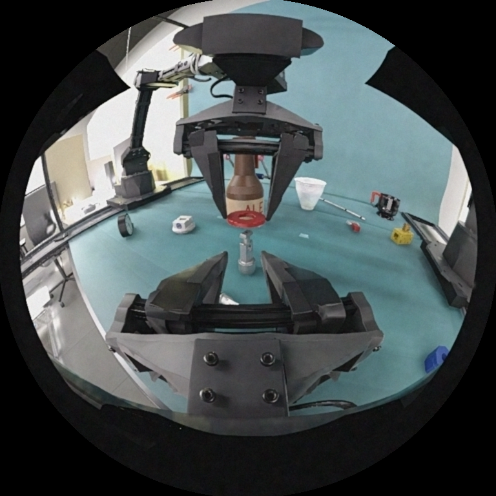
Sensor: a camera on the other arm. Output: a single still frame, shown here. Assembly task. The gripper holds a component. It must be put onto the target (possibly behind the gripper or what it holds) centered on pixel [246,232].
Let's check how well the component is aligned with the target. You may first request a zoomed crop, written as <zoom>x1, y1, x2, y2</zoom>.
<zoom>210, 170, 310, 270</zoom>
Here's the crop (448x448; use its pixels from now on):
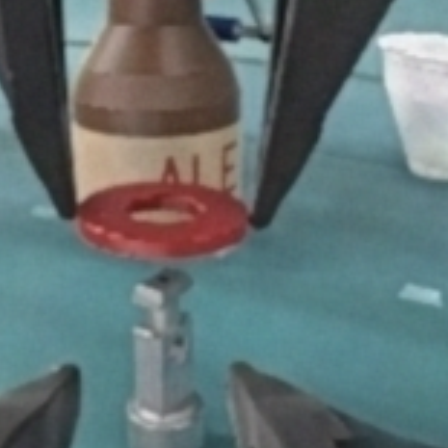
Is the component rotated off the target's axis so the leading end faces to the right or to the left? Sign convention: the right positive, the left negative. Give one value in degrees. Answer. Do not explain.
-2
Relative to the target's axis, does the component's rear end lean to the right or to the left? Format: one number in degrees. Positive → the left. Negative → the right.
-2
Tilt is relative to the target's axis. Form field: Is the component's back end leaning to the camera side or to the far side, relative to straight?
The back end leans 2° to the far side.
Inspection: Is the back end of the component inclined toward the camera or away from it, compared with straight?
The back end is inclined 2° away from the camera.
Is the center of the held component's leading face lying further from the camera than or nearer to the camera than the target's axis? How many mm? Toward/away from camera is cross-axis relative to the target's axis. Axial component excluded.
6 mm further
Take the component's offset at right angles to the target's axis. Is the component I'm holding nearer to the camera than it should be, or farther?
It's farther than it should be.
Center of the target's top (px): [163, 279]
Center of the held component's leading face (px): [162, 225]
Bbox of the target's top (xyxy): [135, 265, 190, 293]
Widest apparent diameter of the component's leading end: 171 px
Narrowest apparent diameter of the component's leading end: 63 px
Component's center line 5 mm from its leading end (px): [163, 206]
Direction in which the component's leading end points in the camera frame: [-0.02, 0.86, 0.51]
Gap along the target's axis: 12 mm
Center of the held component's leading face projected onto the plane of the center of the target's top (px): [163, 268]
